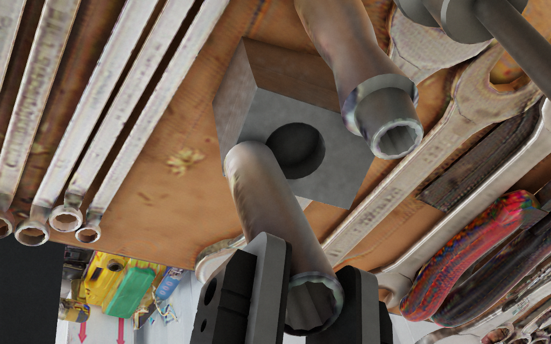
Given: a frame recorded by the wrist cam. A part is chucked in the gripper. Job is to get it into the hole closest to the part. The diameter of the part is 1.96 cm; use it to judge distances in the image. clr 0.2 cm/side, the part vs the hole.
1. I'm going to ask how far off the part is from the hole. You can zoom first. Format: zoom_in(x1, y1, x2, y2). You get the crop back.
zoom_in(170, 60, 400, 290)
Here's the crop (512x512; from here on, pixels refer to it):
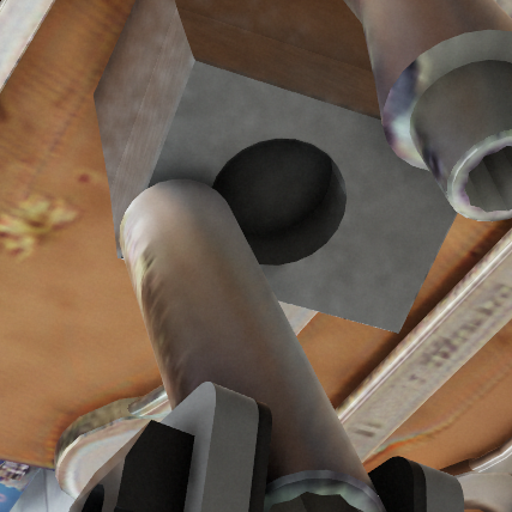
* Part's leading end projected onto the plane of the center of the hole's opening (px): (177, 230)
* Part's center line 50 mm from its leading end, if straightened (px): (214, 401)
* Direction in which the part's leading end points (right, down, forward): [-0.20, -0.38, 0.90]
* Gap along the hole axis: 1.5 mm
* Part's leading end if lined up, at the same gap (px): (279, 207)
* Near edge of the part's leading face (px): (160, 182)
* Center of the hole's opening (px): (277, 203)
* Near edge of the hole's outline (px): (260, 141)
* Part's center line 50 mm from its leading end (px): (236, 376)
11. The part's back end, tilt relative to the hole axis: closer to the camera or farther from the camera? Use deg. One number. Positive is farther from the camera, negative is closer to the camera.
-3
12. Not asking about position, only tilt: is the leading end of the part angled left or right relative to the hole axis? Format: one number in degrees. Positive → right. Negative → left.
-4
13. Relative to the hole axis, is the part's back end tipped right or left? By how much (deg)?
Right, 4°
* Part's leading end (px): (177, 234)
